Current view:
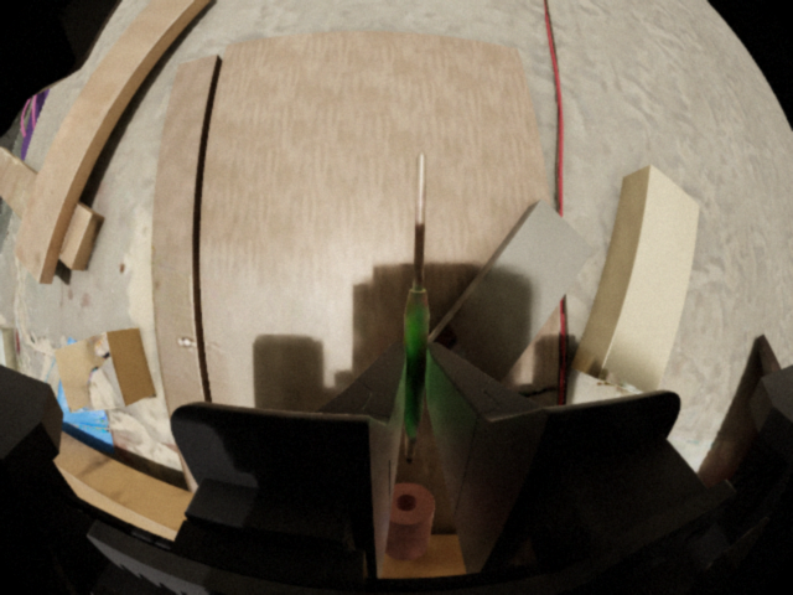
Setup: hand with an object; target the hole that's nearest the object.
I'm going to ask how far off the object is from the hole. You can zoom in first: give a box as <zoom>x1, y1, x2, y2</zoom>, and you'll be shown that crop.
<zoom>320, 390, 480, 550</zoom>
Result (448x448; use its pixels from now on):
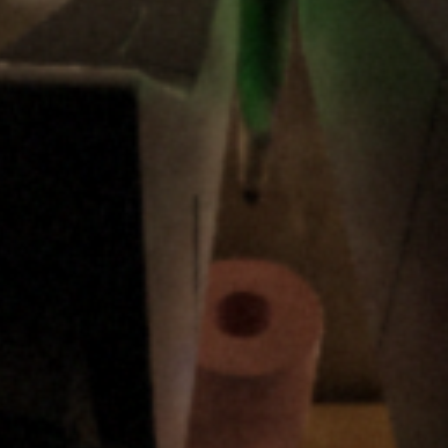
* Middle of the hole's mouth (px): (243, 314)
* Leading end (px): (251, 199)
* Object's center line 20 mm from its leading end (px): (258, 92)
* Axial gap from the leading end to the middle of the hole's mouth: 31.8 mm
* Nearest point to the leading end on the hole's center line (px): (249, 187)
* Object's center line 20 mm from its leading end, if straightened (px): (256, 95)
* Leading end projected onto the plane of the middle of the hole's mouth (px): (245, 325)
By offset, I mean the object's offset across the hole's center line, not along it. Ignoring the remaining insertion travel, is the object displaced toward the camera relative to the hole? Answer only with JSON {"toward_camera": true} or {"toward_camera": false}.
{"toward_camera": true}
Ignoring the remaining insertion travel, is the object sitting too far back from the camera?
No.
